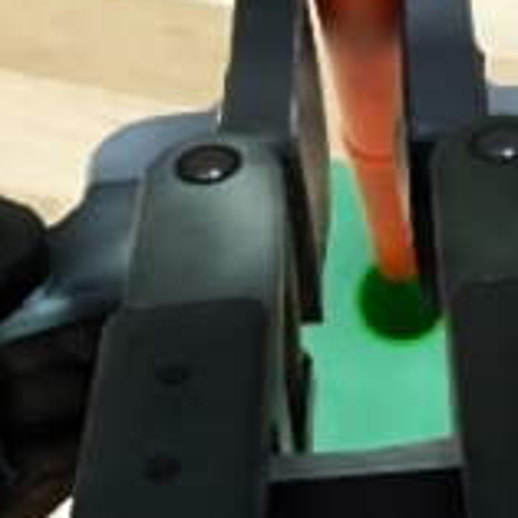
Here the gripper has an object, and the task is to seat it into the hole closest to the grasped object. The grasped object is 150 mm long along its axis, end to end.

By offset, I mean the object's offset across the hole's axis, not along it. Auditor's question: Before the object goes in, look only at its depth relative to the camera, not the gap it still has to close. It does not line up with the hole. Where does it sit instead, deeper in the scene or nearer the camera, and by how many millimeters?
Deeper in the scene, 7.4 mm
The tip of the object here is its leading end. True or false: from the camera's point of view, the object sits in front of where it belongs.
False
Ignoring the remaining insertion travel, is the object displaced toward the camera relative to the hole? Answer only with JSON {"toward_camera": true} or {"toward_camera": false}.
{"toward_camera": false}
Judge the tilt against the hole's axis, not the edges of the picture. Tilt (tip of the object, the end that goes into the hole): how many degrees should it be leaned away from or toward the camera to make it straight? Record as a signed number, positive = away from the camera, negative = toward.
-15°
